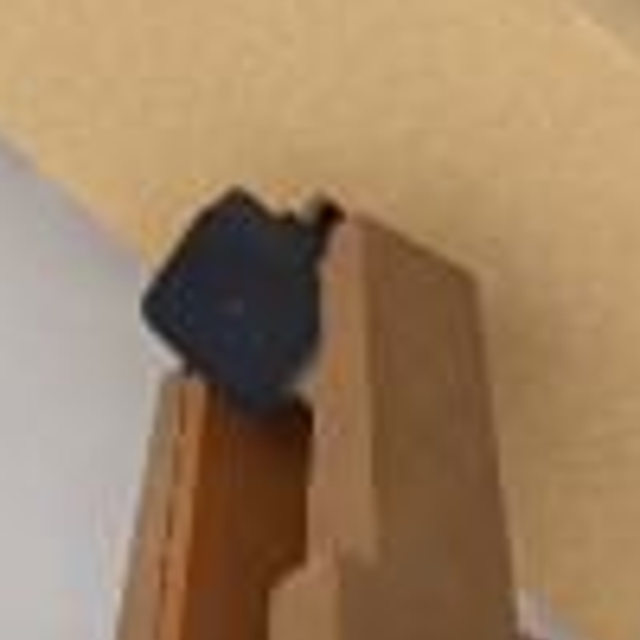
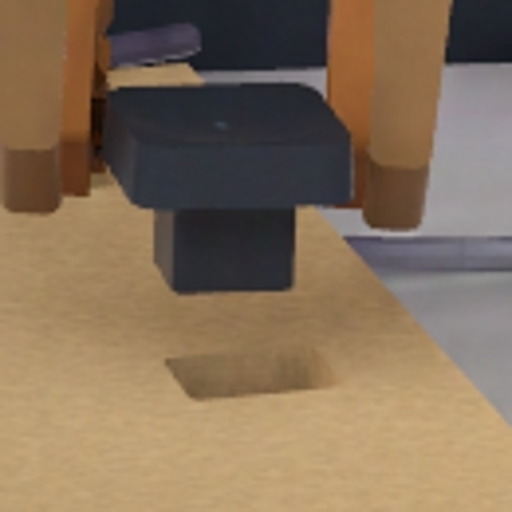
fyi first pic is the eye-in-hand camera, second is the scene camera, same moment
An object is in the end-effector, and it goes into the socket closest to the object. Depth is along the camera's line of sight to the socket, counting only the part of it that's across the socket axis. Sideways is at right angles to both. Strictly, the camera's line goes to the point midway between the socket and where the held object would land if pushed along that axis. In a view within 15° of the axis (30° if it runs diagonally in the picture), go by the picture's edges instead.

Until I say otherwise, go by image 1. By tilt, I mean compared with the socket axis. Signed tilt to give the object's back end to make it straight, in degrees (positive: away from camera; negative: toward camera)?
-3.8°

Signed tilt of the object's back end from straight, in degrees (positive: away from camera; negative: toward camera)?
+3.8°

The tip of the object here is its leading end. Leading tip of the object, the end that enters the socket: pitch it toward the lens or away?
Away

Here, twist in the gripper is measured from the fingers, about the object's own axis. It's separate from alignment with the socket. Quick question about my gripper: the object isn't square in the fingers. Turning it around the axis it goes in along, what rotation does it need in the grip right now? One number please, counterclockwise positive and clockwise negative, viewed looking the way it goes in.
-11.9°

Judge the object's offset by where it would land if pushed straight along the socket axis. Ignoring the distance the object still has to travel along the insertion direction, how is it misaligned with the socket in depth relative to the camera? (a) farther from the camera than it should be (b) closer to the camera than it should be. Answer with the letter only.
b

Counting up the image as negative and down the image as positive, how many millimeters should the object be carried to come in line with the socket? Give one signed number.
+1.8 mm

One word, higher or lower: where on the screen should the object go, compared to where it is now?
lower

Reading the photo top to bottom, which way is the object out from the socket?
Toward the top
